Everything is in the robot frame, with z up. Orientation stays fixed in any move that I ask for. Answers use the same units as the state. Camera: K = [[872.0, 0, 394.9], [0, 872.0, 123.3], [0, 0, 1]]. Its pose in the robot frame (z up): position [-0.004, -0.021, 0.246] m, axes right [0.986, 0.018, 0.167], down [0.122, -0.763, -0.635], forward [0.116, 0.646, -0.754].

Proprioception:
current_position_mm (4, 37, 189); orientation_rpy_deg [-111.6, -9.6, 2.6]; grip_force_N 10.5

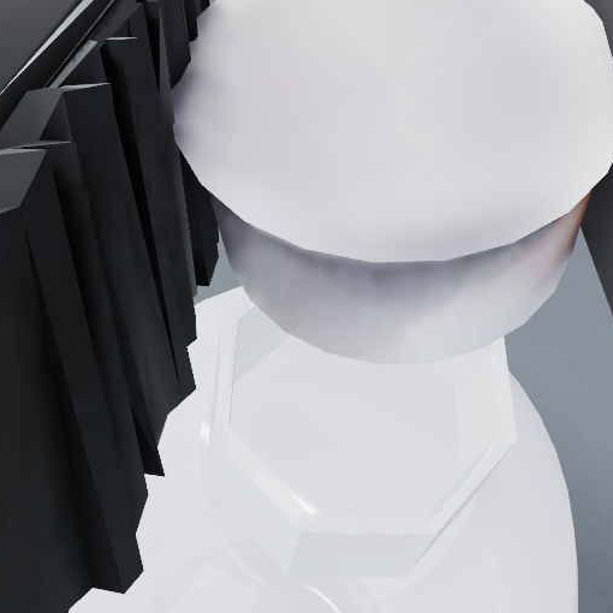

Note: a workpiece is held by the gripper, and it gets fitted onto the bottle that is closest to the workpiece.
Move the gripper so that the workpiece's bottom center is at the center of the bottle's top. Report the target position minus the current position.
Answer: (-2, -14, -5)
